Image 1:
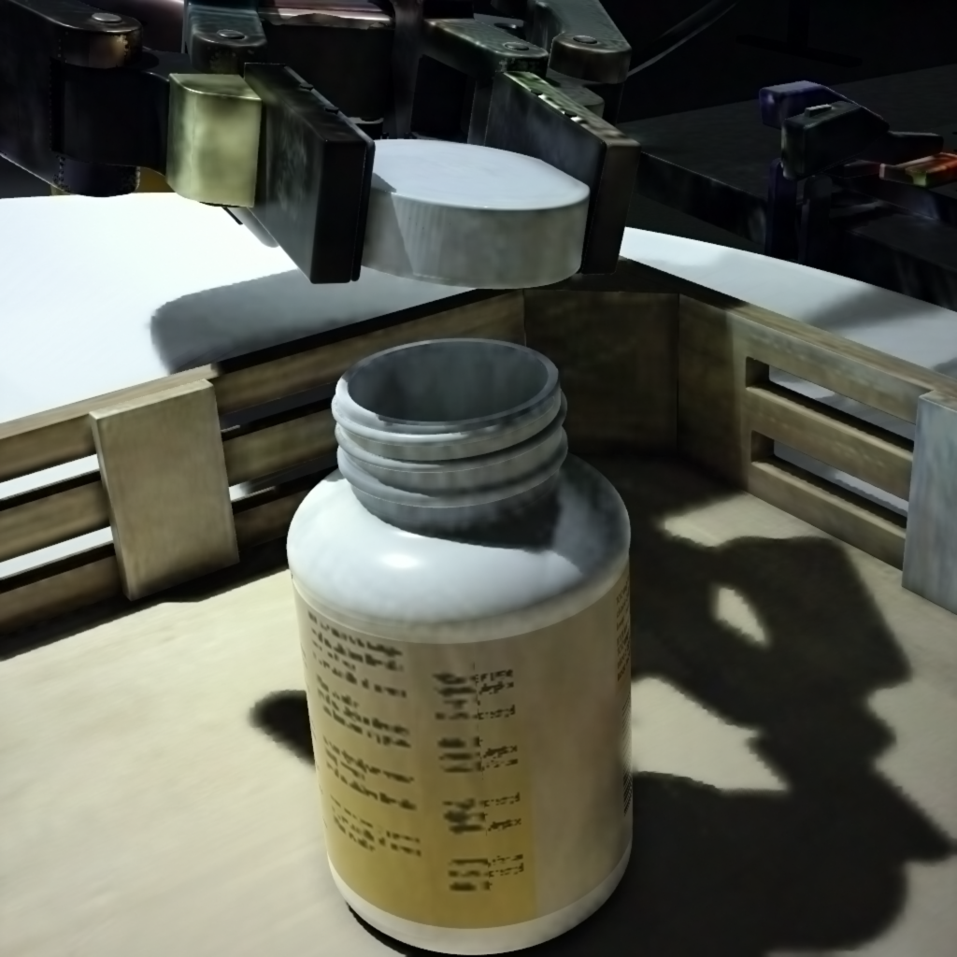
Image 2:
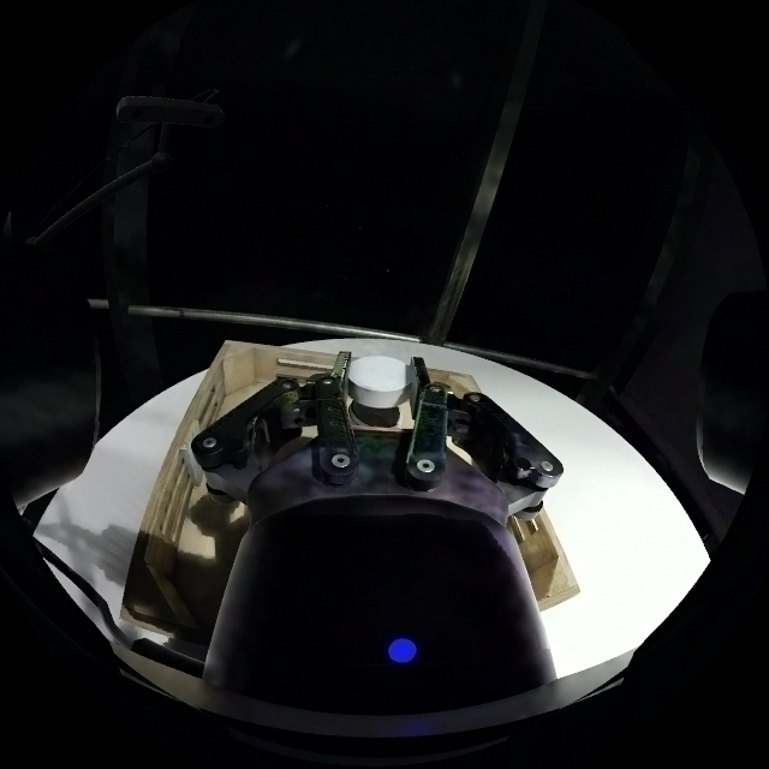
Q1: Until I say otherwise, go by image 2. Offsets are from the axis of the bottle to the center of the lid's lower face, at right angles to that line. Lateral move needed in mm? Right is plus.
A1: 3 mm
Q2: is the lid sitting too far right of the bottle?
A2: no
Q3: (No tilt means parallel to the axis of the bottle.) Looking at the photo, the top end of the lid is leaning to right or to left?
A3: left
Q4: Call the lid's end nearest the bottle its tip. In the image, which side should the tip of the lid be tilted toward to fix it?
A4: Left
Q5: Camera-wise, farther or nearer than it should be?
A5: Nearer
